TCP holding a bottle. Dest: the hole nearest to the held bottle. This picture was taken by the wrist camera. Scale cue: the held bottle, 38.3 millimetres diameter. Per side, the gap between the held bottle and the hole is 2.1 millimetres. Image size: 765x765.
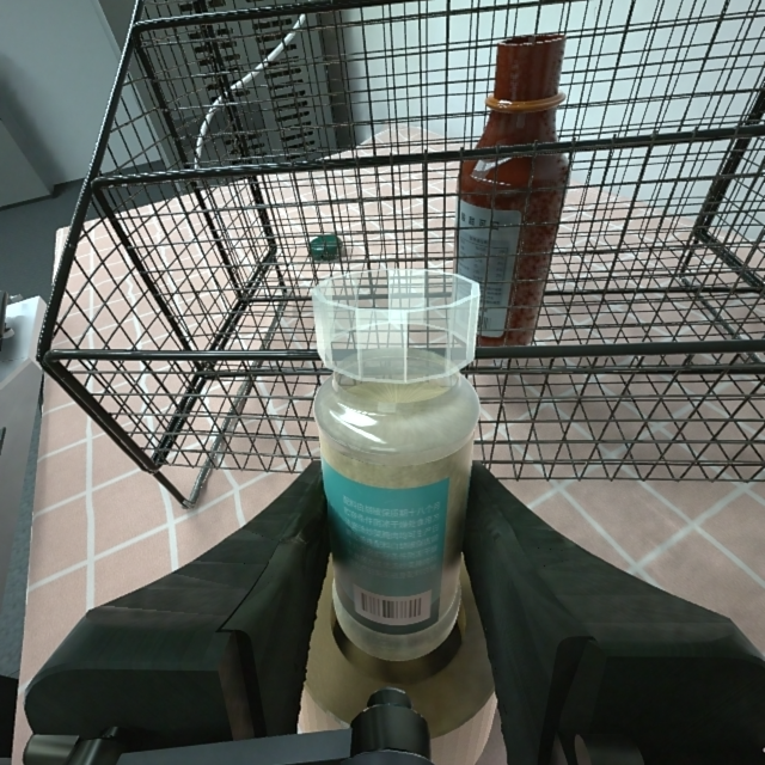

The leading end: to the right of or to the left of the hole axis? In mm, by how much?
1 mm left
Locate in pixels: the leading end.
[396, 598]
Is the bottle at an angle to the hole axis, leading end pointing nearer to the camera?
no
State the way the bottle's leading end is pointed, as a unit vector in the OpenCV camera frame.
[0.02, 0.88, 0.47]
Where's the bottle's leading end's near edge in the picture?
[394, 663]
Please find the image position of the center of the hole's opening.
[397, 609]
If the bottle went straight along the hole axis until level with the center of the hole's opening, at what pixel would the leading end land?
[395, 610]
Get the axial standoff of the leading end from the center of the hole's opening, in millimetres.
5
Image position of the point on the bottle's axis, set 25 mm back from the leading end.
[396, 542]
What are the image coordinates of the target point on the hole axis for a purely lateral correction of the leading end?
[397, 597]
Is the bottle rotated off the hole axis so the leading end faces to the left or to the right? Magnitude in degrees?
1° right
